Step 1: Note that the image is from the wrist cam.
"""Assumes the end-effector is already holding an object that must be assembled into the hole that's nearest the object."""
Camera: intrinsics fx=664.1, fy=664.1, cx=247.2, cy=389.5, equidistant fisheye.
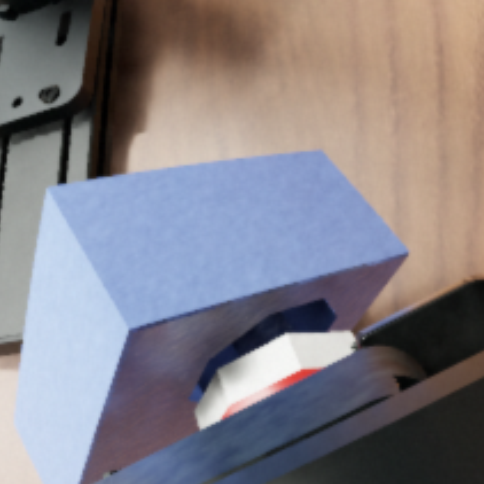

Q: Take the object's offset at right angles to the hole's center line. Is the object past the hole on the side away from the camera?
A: No
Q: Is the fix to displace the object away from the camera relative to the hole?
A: Yes
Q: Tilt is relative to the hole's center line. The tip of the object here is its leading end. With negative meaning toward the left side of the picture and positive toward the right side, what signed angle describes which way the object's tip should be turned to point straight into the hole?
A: -11°
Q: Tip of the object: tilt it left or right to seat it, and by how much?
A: Left by 11°
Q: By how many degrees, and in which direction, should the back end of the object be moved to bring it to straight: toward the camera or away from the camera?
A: 10°, away from the camera
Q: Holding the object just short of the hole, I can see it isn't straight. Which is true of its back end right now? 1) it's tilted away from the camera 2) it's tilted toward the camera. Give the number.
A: 2
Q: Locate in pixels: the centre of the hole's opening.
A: x=265, y=356
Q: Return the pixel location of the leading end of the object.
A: x=283, y=384
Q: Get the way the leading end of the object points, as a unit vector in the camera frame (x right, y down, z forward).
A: [-0.31, -0.83, 0.46]
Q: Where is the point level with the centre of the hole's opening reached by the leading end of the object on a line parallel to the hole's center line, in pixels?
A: x=256, y=345
